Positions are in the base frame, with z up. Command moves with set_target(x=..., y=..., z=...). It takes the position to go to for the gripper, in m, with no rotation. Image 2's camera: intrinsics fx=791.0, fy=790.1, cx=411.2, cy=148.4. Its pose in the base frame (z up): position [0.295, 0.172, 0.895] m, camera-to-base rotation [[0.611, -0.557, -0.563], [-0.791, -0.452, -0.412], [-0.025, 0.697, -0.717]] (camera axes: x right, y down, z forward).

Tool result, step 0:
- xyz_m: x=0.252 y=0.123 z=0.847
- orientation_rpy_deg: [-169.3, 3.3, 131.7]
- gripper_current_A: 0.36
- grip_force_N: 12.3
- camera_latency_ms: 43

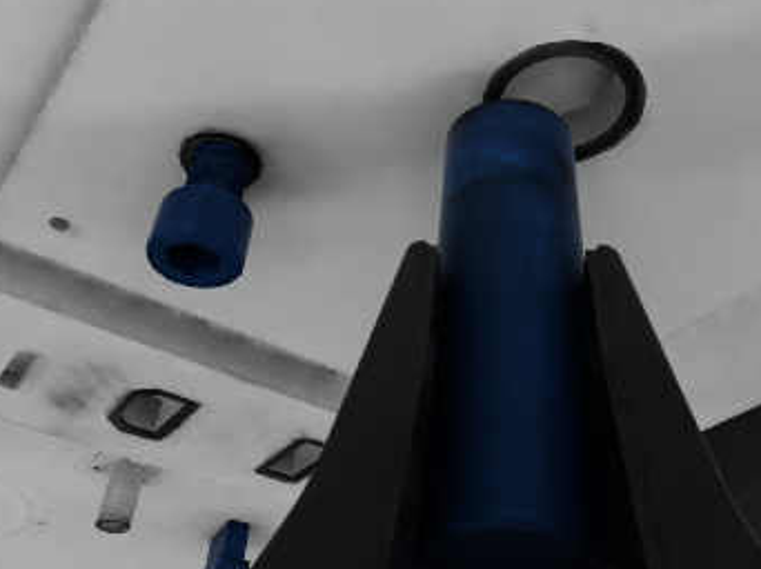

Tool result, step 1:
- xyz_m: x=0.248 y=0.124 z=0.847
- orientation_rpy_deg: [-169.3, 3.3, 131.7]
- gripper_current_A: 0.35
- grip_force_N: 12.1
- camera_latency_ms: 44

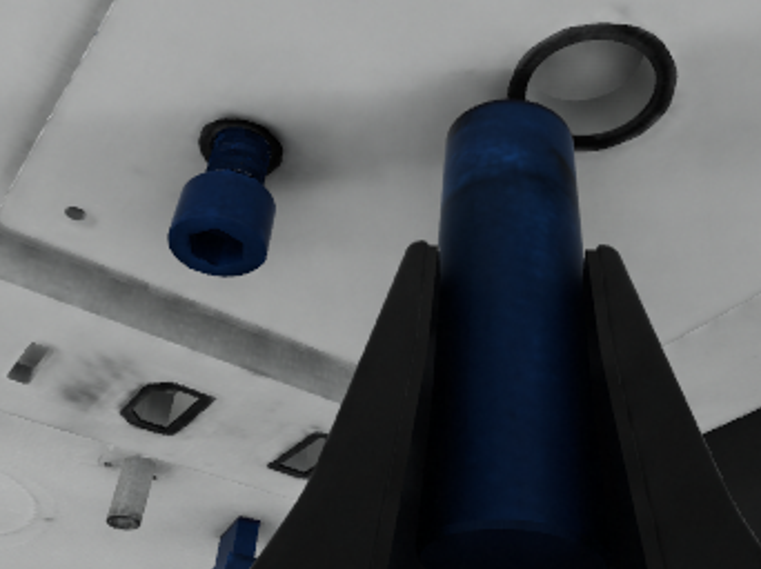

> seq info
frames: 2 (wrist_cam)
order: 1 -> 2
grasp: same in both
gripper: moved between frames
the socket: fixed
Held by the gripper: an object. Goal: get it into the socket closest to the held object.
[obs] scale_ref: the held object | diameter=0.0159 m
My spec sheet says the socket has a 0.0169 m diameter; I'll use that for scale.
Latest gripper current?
0.35 A
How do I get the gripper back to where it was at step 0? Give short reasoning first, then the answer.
Now at x=0.248 y=0.124 z=0.847
Move by x=0.004 y=-0.001 z=0.000
x: 0.248 + 0.004 = 0.252
y: 0.124 - 0.001 = 0.123
z: 0.847 + 0.000 = 0.847
Answer: set_target(x=0.252, y=0.123, z=0.847)
